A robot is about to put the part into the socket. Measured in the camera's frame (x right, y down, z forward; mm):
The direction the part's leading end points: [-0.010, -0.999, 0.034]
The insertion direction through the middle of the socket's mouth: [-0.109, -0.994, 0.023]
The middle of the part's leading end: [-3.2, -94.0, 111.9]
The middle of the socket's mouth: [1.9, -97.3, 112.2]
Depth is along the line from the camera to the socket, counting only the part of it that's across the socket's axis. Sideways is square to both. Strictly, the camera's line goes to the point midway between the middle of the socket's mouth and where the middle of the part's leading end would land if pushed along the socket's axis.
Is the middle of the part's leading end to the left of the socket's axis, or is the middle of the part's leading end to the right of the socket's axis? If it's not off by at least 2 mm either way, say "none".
left

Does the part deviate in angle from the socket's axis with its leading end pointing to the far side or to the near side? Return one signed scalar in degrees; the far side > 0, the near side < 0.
+1.2

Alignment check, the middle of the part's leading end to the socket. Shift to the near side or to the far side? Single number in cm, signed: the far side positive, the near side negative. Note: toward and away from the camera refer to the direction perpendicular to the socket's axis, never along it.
+0.07

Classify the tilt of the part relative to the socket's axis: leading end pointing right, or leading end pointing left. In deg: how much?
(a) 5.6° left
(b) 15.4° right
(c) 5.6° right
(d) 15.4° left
c
